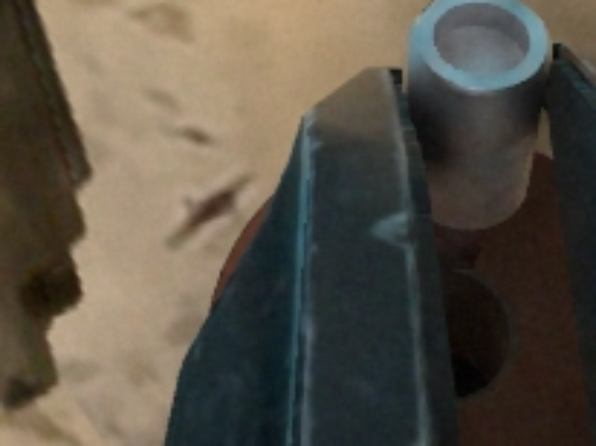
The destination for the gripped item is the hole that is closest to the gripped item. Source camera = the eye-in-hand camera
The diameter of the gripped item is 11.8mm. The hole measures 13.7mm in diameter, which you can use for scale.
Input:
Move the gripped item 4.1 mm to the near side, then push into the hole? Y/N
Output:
No. Tilt the gripped item's rear end 5° to the near side, pivoting on its leading end. Then make that move, and push it straight in.

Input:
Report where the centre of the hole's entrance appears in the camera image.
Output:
x=444, y=331

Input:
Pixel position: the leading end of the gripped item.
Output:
x=452, y=266

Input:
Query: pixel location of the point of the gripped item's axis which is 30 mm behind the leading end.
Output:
x=476, y=77

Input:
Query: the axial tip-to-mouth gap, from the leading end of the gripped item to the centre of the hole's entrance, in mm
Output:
6.3 mm

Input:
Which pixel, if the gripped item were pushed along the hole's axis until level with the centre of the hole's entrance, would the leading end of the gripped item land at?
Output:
x=449, y=294
